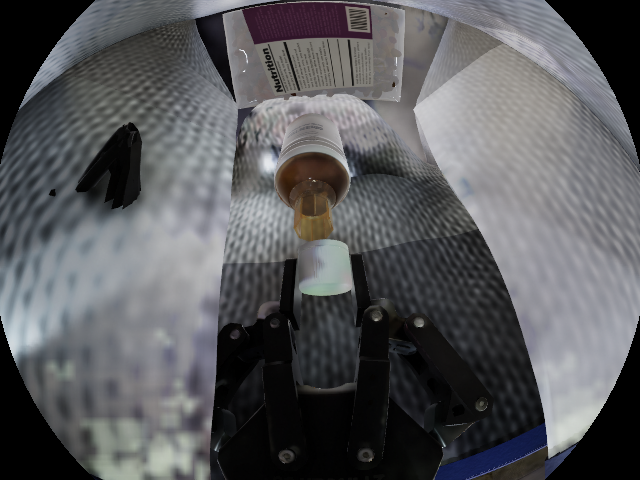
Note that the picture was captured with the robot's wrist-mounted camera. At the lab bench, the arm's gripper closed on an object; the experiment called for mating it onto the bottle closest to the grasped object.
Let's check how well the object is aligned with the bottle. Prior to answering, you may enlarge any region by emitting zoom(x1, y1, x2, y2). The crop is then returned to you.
zoom(250, 210, 360, 320)
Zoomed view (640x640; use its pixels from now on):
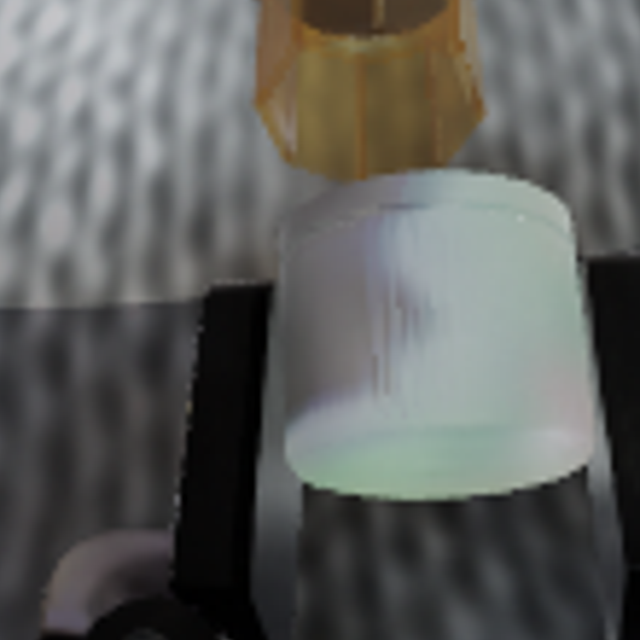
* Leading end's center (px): (424, 234)
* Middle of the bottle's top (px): (369, 109)
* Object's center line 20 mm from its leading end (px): (432, 423)
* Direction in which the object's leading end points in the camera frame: [-0.03, -0.90, 0.43]
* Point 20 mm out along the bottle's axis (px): (371, 248)
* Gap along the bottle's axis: 16.9 mm
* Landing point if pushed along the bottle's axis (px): (418, 118)
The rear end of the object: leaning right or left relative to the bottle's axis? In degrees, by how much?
Right, 0.1 degrees
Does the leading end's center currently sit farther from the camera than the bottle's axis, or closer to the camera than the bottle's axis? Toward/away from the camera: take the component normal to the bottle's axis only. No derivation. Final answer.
Farther
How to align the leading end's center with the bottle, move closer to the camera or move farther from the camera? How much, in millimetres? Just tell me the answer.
Closer, 1.6 mm
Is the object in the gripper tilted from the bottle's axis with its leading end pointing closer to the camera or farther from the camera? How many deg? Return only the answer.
Closer, 17.6 degrees
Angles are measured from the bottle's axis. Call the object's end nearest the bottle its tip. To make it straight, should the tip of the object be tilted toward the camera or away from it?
The tip should be tilted 17.6° away from the camera.
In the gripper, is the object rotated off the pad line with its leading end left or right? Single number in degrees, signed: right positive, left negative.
0.2
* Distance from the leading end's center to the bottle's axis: 5.6 mm
